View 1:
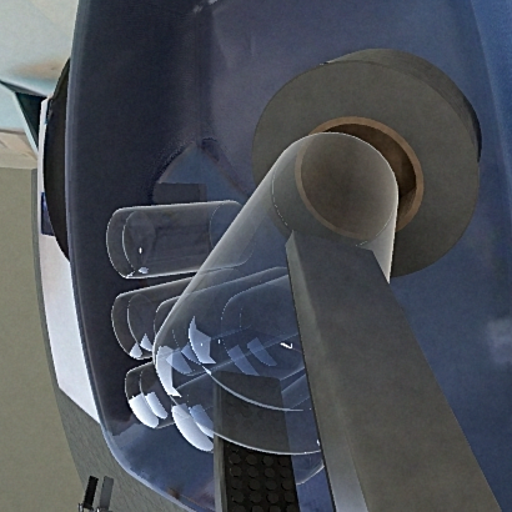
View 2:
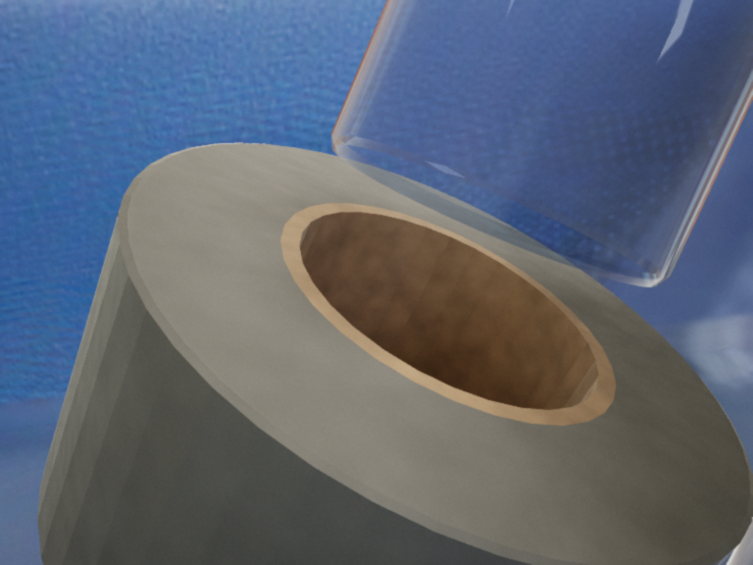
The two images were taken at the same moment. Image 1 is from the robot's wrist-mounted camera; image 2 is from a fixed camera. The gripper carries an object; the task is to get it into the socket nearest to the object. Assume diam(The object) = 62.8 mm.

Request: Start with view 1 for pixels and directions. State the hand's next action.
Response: Swing the object's rear end 10 degrees left and 3 degrees down in the image, pivoting on its leading end. Move the object 6 mm right and 2 mm down in the image. Then guide it straight in.
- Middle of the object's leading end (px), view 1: [333, 194]
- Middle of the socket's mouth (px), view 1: [356, 182]
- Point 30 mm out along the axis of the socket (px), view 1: [338, 208]
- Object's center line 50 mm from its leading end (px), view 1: [312, 248]
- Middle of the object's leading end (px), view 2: [493, 209]
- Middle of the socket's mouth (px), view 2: [452, 297]
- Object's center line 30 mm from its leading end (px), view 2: [565, 45]
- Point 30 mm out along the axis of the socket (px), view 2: [525, 163]
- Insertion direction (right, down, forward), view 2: [-0.40, 0.81, 0.42]
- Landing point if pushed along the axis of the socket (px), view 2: [441, 305]
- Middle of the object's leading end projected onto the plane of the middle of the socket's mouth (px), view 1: [346, 176]
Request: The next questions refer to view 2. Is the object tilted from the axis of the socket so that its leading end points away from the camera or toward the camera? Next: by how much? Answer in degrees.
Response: Toward, 10 degrees
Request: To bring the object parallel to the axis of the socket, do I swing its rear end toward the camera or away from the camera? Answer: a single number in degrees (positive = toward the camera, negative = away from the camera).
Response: 10
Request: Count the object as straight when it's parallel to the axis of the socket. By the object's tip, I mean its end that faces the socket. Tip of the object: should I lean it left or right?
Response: Left.
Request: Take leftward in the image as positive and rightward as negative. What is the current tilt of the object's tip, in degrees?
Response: -5°
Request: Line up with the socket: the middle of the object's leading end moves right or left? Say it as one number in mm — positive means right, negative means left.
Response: 1
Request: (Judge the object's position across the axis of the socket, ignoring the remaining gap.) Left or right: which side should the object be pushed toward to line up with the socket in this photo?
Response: right
